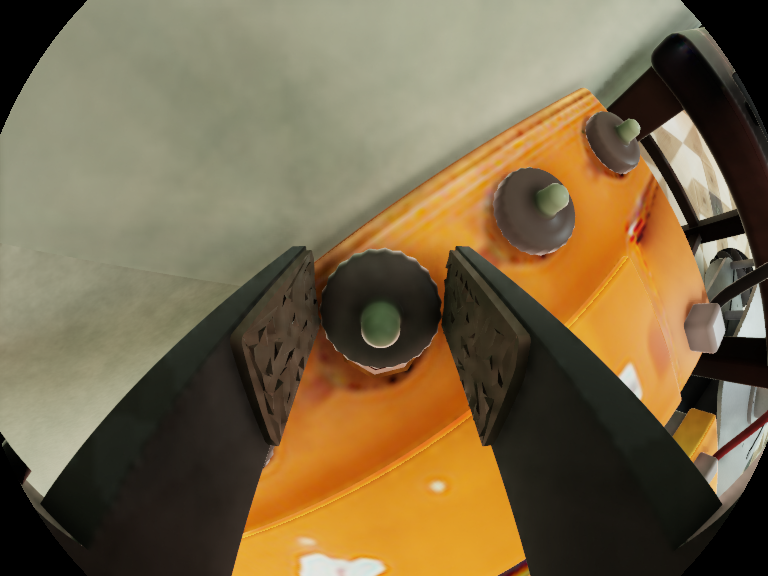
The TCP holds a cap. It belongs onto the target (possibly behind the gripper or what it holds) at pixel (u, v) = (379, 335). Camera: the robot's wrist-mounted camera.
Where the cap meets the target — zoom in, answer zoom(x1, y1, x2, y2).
zoom(260, 160, 530, 430)
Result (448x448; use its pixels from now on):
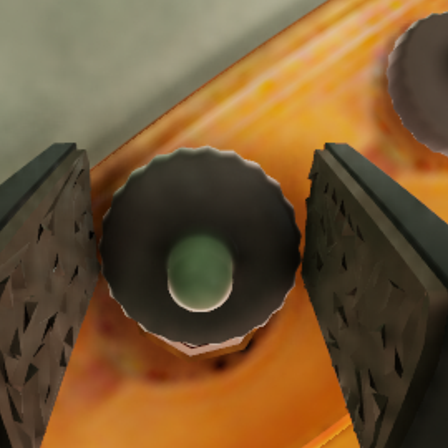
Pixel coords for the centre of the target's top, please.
[198, 290]
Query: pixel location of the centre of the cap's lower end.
[200, 241]
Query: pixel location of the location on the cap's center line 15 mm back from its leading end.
[200, 266]
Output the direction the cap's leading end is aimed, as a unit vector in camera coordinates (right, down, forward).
[-0.01, -0.20, 0.98]
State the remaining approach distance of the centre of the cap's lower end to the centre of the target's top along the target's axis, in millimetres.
Hard to tell when looking along the axis: roughly 4 to 15 mm. A side view would help.
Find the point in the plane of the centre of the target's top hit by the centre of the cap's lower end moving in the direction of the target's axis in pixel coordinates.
[201, 241]
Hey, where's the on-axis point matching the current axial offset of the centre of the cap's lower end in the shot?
[197, 294]
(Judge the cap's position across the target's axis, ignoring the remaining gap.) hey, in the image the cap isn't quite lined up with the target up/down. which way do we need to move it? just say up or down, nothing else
down
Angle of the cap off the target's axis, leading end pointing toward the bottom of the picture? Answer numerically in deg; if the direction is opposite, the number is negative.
-16
